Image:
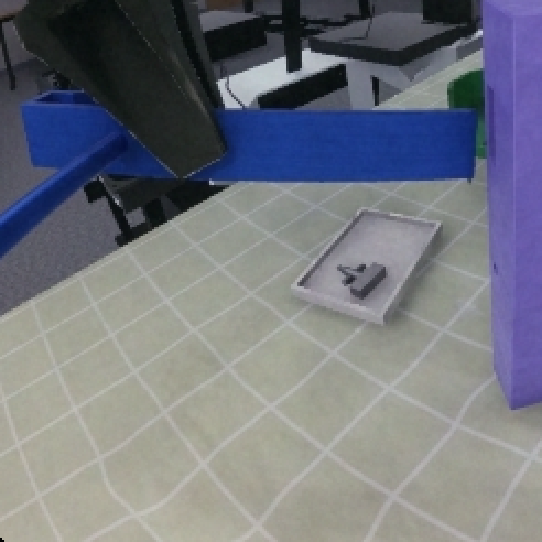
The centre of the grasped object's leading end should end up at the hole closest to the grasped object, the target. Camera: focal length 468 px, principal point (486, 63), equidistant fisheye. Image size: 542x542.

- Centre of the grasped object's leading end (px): (475, 144)
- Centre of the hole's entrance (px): (491, 126)
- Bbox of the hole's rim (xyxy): [487, 83, 495, 168]
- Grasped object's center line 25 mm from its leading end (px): (400, 146)
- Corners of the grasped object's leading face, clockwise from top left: (475, 108), (478, 111), (474, 178), (472, 174)
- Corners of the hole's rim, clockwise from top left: (487, 83), (493, 91), (495, 168), (489, 158)
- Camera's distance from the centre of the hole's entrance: 14.3 cm
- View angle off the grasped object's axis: 76.7°
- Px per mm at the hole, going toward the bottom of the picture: 3.3
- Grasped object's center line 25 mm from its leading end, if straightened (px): (401, 155)
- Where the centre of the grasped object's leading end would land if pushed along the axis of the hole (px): (482, 142)
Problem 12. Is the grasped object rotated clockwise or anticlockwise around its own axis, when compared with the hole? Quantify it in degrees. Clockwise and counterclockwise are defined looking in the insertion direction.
7.9° anticlockwise
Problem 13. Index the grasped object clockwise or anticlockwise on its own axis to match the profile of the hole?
Clockwise
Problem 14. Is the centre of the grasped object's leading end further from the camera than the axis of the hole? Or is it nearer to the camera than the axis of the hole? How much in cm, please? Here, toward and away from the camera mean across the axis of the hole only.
Can't tell exactly from this view: probably between 1.30 cm further and 2.50 cm further. I'd look again from closer, or from another side.
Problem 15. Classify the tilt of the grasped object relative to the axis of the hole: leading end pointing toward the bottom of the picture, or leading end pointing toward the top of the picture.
Down
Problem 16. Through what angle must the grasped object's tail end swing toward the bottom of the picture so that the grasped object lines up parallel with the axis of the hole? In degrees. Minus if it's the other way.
7.4
